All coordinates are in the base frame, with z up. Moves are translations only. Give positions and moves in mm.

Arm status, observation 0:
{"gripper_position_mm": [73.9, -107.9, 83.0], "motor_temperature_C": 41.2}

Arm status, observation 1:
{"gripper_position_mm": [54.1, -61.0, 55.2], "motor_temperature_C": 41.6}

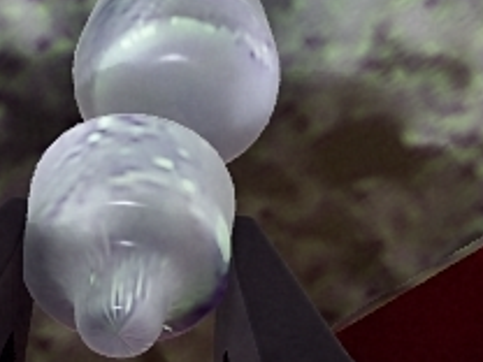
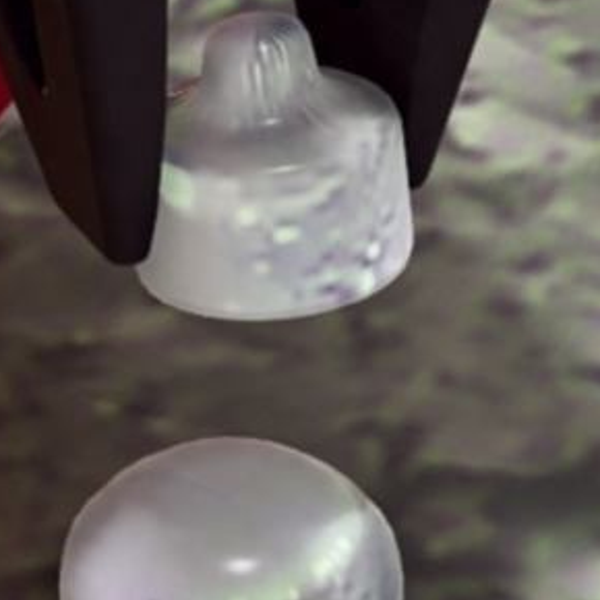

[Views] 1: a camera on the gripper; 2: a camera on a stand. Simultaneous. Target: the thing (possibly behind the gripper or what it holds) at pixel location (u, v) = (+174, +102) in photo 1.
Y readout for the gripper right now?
-61.0
